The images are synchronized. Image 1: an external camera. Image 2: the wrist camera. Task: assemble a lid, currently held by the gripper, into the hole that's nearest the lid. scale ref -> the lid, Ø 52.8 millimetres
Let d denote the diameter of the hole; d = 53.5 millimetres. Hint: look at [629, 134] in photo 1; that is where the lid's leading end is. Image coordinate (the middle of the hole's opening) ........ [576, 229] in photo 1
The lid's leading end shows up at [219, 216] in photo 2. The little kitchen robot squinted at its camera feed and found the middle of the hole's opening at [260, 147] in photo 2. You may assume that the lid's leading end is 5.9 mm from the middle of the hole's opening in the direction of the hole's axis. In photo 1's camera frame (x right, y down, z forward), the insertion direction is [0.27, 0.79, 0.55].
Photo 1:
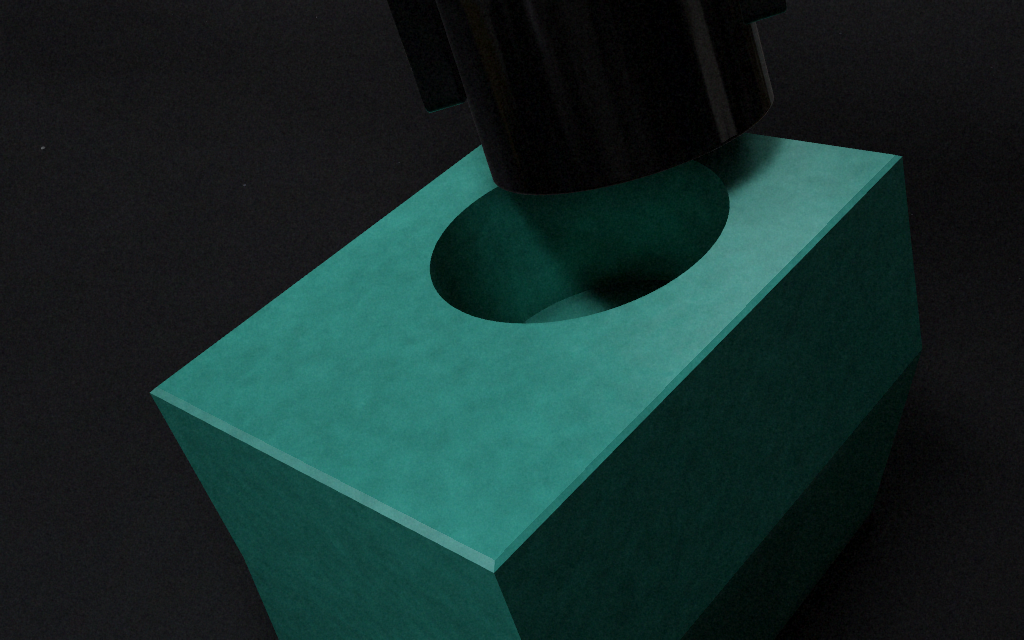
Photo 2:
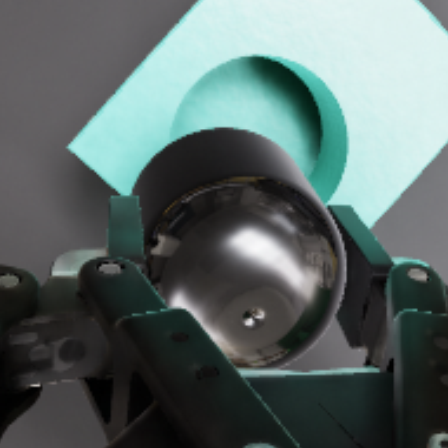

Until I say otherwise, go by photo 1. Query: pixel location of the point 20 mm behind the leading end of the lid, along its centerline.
[600, 28]
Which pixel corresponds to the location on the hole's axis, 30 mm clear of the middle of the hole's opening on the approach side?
[531, 74]
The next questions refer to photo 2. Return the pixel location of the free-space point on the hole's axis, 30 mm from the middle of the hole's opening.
[281, 165]
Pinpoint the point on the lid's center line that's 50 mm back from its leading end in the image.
[250, 311]
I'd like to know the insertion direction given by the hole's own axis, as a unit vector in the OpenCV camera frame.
[0.08, -0.21, 0.98]
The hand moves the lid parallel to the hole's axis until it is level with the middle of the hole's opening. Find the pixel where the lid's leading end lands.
[217, 211]
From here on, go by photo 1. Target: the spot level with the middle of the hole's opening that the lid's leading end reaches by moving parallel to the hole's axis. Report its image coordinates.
[636, 162]
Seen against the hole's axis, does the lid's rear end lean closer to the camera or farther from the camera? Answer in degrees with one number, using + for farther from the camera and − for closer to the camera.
+10
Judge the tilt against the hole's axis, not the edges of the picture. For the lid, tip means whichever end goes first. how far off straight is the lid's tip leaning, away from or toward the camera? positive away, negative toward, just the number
-10°
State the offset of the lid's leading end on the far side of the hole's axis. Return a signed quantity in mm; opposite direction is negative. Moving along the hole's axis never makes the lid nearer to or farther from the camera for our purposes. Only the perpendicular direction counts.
+17.9
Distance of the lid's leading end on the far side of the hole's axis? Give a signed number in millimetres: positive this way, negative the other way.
+17.9
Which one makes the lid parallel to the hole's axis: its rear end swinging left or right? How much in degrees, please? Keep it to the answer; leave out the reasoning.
Right, 2 degrees
